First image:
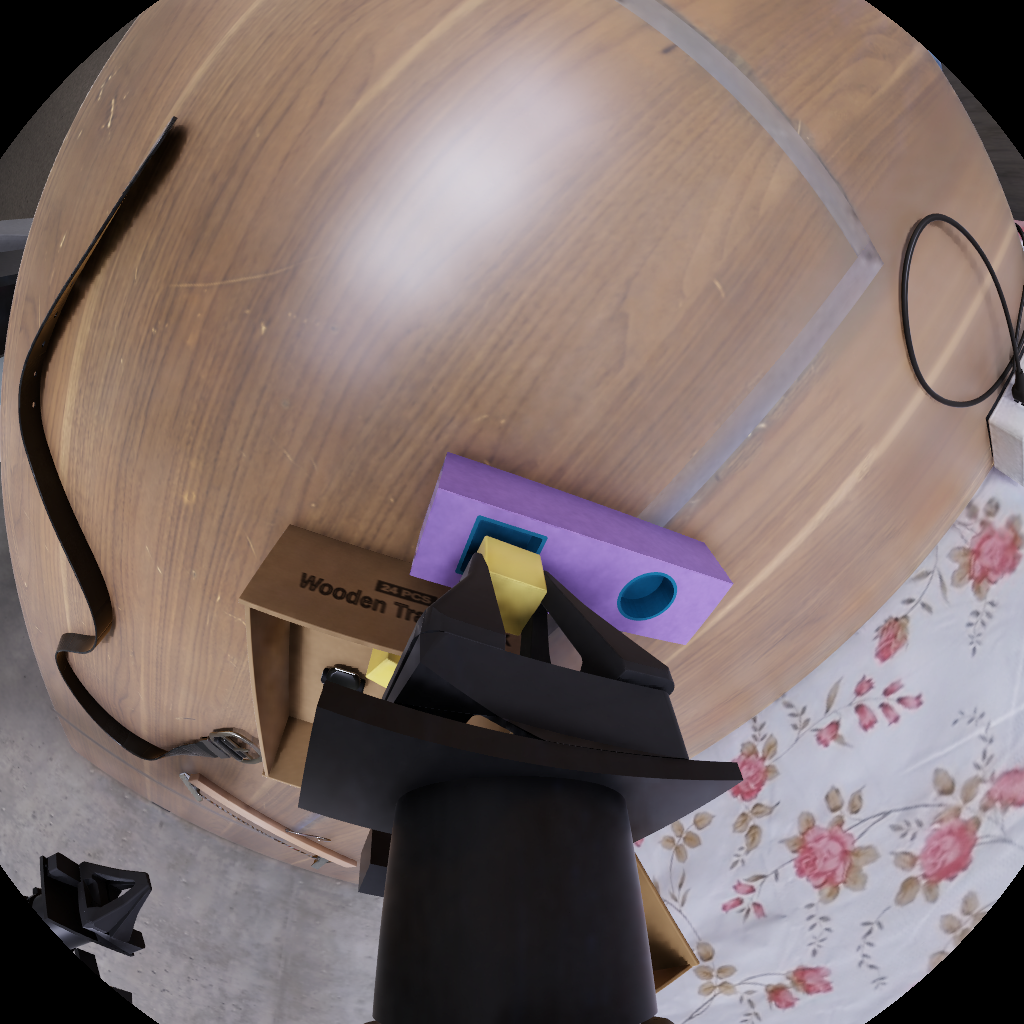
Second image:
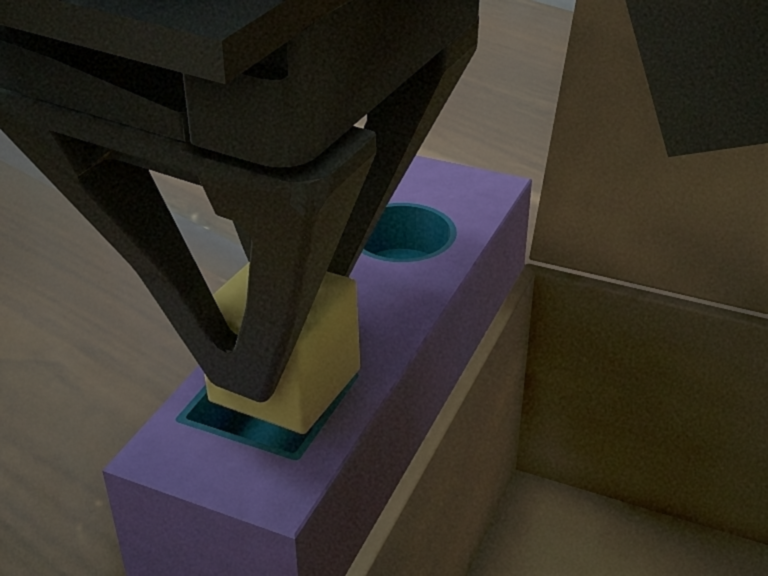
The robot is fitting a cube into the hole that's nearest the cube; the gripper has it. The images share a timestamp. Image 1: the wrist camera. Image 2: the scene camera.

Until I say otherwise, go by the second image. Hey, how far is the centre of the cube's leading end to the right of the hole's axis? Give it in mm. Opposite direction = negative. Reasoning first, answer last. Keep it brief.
Leading end at x=285, y=385, hole at x=269, y=396
Gap along the axis ≈ 3.6 mm
Pushed straight in, it lands at x=286, y=396
Its miss has a component of 17.2 px right
Scale that way ≈ 4.35 px/mm
Offset = 17.2 / 4.35 = 4.0 mm
Final answer: 4.0
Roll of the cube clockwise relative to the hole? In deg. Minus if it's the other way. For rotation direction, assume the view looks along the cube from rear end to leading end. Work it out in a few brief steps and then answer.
Across its leading end, its midline runs from x=239, y=369 to x=334, y=401
Matched to the hole, that would run from x=237, y=371 to x=336, y=399
So it's rolled about 4° clockwise
Final answer: 4
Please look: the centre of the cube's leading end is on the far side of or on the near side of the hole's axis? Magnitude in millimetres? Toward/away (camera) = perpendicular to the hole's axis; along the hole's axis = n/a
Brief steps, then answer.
The second image: leading end at x=285, y=385, hole at x=269, y=396
The first image: leading end at x=501, y=567, hole at x=500, y=555
Let g be the gap along the axis, d the offset away from the second image's camera, and s the offset to the right in the second image
s ≈ 4.0 mm
In the second image it looks 2.3 mm out along the axis: 0.75 g + 0.66 d - 0.01 s = 2.3
In the first image it looks 0.1 mm across the axis (right is positive): 0.99 d + 0.16 s = 0.1
Solving: g = 3.6 mm, d = -0.5 mm
Final answer: near side, 0.5 mm
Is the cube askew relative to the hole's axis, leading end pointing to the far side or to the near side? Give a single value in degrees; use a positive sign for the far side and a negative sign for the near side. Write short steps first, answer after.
Leading end at x=285, y=385
10 mm back along its center line: x=282, y=350
If it were straight, that would be at x=283, y=351
The difference has a component of 0.4 px to the far side
At about 2.81 px/mm, that's 0.4 / 2.81 = 0.1 mm
Its rear end leans asin(0.1 / 10) = 1° that way, so its leading end points to the near side
Final answer: -1
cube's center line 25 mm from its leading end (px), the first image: x=503, y=605
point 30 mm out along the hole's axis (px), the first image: x=502, y=601
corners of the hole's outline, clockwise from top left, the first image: x=480, y=519, x=543, y=539, x=518, y=587, x=459, y=570
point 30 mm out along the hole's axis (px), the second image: x=259, y=291
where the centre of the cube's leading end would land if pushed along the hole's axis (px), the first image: x=500, y=562
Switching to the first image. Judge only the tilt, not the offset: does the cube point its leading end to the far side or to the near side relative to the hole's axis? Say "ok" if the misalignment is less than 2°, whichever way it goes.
ok
